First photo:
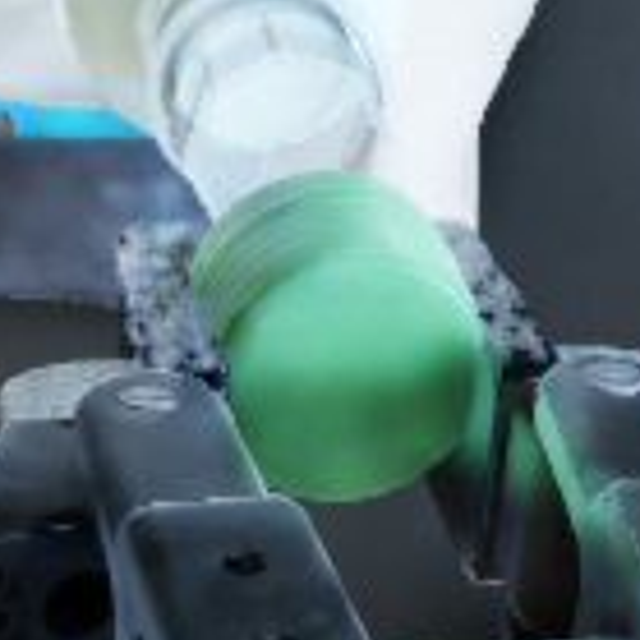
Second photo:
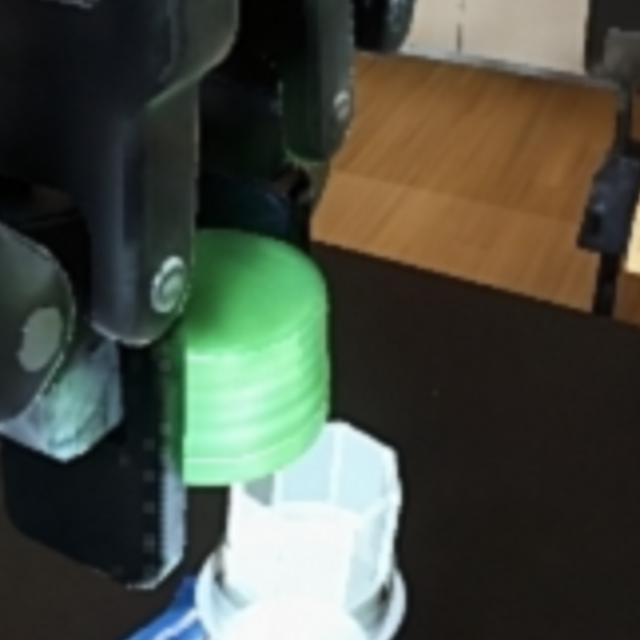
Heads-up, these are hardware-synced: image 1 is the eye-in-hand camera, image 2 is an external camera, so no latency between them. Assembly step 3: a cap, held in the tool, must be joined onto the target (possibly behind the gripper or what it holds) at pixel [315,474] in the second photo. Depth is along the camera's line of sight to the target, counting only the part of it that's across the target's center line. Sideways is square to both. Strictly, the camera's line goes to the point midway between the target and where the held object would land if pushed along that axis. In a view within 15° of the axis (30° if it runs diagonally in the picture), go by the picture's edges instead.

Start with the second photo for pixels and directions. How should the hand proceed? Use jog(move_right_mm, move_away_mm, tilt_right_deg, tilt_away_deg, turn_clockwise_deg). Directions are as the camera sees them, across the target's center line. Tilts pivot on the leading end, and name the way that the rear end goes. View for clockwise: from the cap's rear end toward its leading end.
jog(12.1, -3.0, 3, 2, 0)
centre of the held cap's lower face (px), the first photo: [318, 295]
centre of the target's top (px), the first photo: [289, 152]
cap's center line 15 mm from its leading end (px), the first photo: [347, 372]
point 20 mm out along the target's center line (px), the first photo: [315, 232]
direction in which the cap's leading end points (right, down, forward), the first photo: [0.01, -0.40, 0.92]
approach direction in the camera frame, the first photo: [0.07, -0.37, 0.93]
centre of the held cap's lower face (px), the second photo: [215, 410]
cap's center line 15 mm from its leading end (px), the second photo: [211, 302]
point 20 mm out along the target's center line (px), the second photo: [328, 328]
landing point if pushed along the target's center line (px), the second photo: [214, 452]
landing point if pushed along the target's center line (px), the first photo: [310, 269]
